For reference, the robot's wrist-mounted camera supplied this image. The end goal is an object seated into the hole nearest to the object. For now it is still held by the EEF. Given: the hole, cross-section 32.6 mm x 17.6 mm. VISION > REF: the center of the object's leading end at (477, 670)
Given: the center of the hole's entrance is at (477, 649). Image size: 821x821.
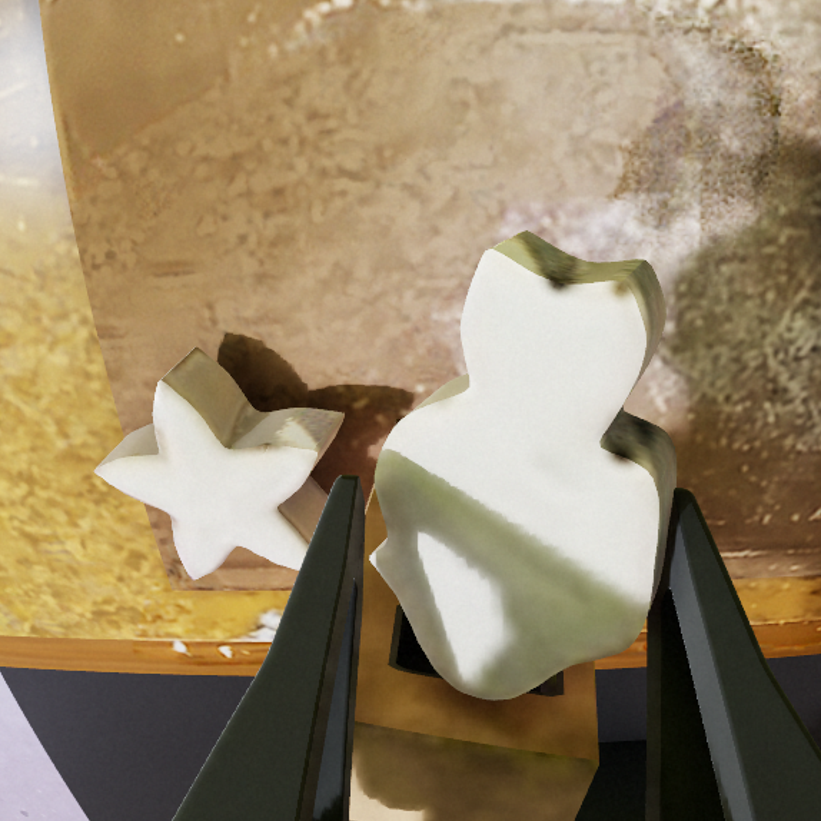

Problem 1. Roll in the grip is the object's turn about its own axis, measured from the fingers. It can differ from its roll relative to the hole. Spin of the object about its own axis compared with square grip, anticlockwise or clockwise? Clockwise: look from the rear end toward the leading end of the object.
clockwise
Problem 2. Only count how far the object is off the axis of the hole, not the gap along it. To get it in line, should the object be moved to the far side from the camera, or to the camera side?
To the far side from the camera, 9.6 mm.
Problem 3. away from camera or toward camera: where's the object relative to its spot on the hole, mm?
toward camera, 9.6 mm
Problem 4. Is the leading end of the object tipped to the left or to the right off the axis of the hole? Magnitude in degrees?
1° left
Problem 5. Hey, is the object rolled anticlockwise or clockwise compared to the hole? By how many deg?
21° clockwise
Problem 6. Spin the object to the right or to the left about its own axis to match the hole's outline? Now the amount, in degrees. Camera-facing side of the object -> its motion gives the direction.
21° right
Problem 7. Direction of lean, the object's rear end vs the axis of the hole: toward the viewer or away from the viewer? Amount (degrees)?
1° toward
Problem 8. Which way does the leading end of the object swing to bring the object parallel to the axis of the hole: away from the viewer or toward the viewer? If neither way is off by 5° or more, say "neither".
neither
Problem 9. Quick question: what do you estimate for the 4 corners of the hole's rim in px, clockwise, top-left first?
(403, 606), (556, 633), (556, 694), (391, 666)
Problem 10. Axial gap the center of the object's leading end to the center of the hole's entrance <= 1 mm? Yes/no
no
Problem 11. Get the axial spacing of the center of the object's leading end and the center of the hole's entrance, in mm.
4.0
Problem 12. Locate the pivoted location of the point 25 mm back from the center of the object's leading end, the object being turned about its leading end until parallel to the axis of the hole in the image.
(501, 570)
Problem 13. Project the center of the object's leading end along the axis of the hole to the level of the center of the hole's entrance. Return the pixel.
(473, 684)
